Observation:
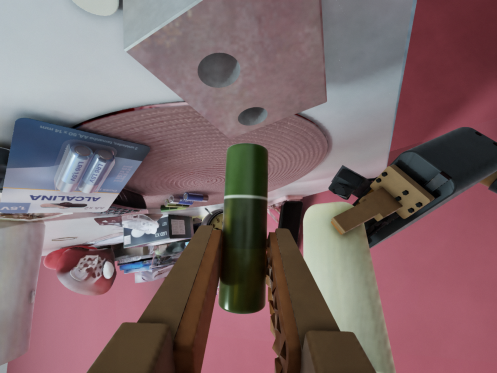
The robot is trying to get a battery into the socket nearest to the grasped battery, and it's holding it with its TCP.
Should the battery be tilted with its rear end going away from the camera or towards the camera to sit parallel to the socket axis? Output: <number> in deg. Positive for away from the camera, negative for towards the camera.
-5
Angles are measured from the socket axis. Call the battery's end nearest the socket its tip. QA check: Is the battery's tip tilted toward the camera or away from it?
The tip is tilted 5° toward the camera.
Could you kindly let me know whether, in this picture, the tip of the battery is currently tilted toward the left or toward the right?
The tip is tilted toward the right.
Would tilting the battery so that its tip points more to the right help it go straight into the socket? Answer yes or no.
no
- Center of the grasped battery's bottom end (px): (247, 146)
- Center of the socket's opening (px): (219, 71)
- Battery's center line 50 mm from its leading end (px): (241, 304)
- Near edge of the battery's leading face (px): (246, 138)
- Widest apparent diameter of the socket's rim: 43 px
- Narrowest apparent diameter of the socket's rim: 35 px
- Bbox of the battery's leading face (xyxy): [228, 138, 266, 152]
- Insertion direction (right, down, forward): [-0.17, -0.95, 0.26]
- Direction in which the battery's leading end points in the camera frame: [0.03, -0.98, 0.18]
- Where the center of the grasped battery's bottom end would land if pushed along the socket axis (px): (233, 69)
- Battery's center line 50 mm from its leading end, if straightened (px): (278, 307)
